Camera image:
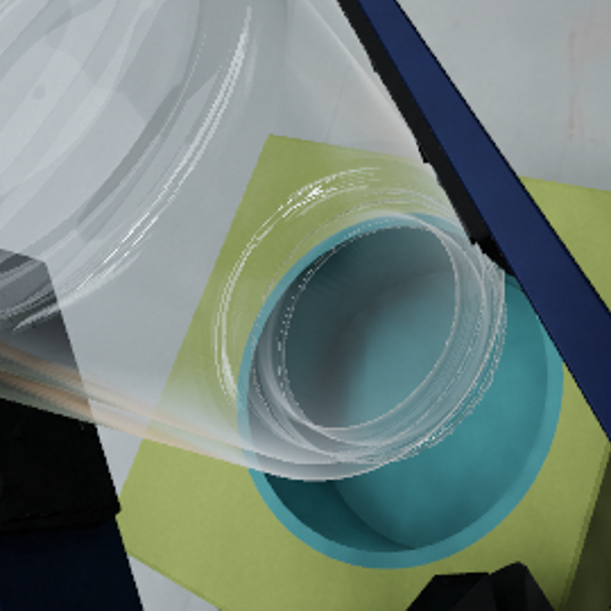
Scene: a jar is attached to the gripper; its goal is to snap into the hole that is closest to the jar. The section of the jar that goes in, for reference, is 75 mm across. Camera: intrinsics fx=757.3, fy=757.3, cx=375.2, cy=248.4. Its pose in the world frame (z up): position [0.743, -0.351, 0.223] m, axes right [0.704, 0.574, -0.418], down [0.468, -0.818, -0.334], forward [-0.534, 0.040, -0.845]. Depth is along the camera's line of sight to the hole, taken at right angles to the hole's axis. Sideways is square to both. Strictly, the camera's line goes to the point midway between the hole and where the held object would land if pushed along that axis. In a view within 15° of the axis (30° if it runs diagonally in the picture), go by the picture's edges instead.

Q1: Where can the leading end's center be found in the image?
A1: (383, 332)
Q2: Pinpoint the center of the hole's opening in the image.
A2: (384, 377)
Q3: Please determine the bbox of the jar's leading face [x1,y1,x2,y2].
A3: [274, 216, 507, 464]
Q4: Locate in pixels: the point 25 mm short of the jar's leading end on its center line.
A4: (330, 295)
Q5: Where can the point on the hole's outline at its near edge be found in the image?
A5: (529, 456)
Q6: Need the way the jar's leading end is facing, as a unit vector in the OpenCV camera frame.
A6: [0.45, 0.40, 0.80]
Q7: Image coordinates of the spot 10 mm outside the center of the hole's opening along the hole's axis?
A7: (366, 368)
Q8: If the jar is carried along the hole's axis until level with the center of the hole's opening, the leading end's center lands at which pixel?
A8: (388, 335)
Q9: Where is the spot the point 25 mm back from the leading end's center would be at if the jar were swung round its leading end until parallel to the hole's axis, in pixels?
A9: (334, 303)
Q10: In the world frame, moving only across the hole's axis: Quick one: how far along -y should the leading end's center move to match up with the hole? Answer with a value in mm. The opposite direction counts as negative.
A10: 8.3
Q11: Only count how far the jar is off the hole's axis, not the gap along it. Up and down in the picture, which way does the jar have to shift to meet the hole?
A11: Down
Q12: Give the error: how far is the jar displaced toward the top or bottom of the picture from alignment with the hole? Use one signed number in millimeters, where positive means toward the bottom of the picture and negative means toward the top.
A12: -9.0 mm
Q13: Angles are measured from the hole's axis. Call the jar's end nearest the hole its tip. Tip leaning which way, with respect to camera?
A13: Toward the camera.
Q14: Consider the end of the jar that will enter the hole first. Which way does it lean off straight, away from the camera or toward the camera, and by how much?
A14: Toward the camera, 4.1°
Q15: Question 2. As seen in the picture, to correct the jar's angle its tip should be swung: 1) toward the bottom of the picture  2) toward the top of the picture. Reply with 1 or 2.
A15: 2
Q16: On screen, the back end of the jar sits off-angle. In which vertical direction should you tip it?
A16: Down
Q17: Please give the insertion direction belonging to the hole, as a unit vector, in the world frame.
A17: [0.00, 0.00, -1.00]
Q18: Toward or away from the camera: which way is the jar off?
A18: Away from the camera
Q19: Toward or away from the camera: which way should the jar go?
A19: Toward the camera
